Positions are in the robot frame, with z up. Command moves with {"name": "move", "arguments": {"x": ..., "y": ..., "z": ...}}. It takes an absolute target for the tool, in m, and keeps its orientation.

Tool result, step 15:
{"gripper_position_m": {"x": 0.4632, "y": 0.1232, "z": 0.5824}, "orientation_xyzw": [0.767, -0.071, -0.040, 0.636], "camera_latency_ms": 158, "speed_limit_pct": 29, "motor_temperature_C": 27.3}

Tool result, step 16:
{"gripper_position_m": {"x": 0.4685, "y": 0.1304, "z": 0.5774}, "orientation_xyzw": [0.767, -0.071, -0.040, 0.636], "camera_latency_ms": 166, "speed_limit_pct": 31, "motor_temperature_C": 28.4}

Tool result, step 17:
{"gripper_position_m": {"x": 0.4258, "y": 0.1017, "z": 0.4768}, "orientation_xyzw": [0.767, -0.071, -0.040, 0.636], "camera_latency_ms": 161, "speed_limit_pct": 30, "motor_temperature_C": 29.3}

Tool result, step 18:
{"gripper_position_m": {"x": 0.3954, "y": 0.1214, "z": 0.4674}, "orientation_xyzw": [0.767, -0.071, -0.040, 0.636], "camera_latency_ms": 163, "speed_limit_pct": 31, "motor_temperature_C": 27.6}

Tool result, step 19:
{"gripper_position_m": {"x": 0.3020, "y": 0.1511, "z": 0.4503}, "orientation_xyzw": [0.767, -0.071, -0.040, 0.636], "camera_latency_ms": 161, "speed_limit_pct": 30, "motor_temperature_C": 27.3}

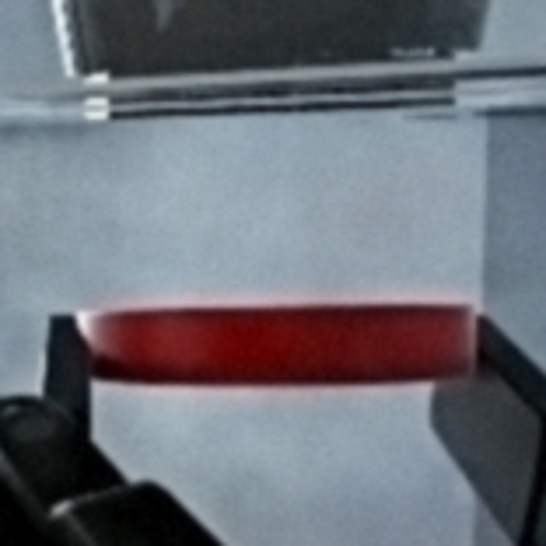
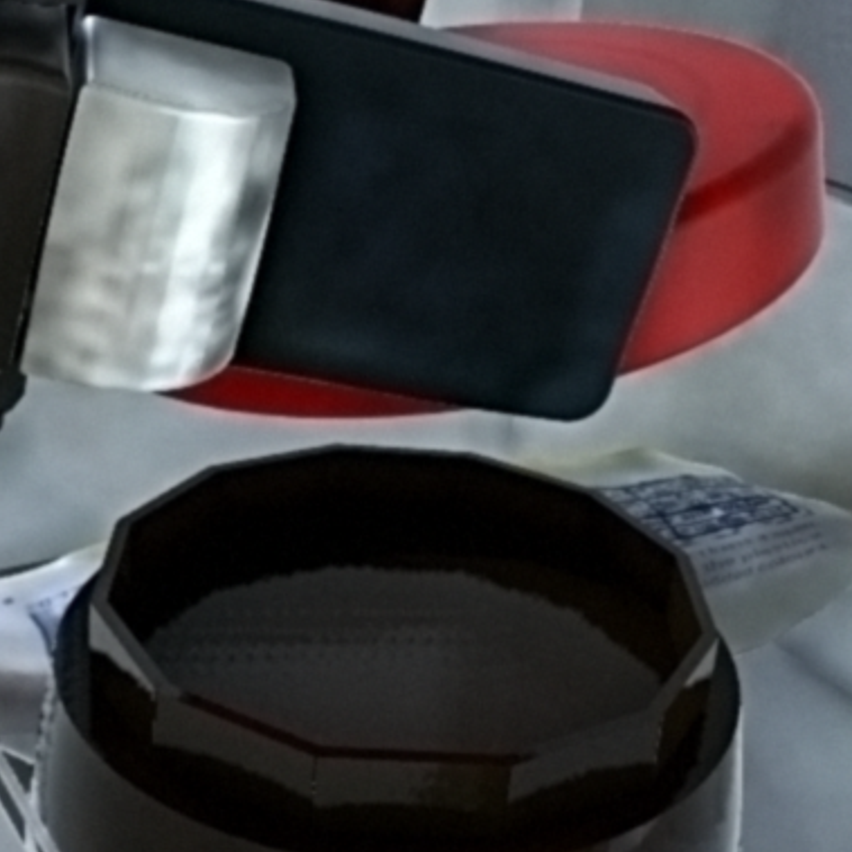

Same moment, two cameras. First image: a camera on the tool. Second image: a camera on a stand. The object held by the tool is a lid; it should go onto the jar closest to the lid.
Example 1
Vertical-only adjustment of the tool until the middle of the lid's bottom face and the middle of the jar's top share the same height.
{"name": "move", "arguments": {"x": 0.3020, "y": 0.1511, "z": 0.4179}}
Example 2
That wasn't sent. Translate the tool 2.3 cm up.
{"name": "move", "arguments": {"x": 0.3020, "y": 0.1511, "z": 0.4733}}
